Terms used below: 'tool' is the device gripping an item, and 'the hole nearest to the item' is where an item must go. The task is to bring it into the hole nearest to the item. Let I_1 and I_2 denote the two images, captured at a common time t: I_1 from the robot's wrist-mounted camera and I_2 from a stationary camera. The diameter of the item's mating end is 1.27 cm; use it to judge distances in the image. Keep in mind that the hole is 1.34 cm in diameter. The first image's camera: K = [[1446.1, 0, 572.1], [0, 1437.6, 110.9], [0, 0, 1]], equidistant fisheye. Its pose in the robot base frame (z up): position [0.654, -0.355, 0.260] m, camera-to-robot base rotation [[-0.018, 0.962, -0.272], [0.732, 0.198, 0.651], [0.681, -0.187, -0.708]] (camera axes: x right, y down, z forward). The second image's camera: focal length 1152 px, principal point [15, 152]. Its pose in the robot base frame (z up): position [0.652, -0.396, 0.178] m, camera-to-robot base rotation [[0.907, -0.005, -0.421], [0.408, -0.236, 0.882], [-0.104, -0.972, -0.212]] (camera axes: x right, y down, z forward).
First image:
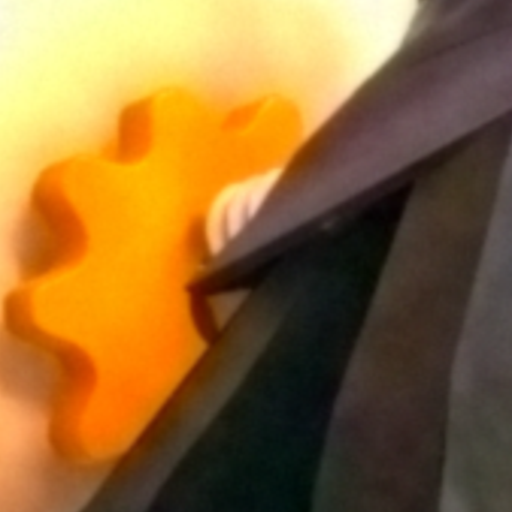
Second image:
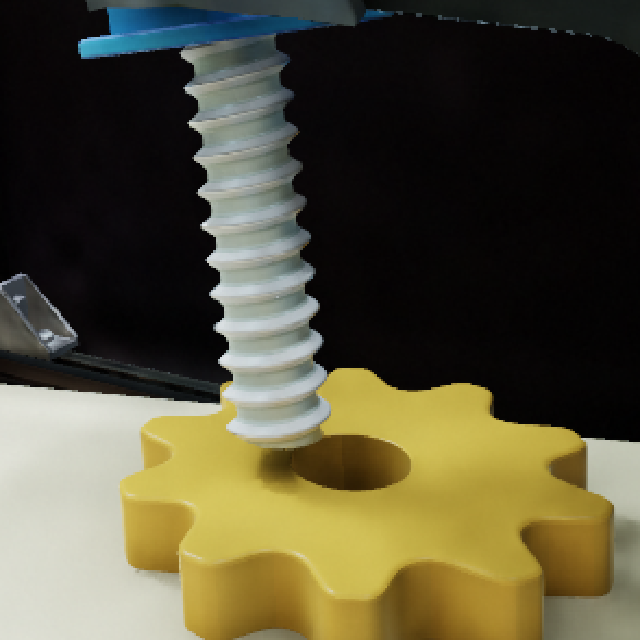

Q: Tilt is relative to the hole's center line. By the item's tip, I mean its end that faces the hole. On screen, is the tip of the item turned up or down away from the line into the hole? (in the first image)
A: down

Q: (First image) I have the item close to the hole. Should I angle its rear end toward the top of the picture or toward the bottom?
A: Bottom

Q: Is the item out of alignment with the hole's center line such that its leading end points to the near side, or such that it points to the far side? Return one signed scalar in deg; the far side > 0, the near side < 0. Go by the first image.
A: -7
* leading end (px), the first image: [237, 230]
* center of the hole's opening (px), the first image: [239, 302]
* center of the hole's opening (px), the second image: [350, 460]
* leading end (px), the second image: [275, 436]
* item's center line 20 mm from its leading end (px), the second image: [254, 268]
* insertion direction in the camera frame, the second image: [0.10, 0.97, 0.21]
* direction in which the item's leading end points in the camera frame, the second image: [0.14, 0.99, 0.09]
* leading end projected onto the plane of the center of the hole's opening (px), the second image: [277, 465]
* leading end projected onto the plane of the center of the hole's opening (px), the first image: [222, 234]
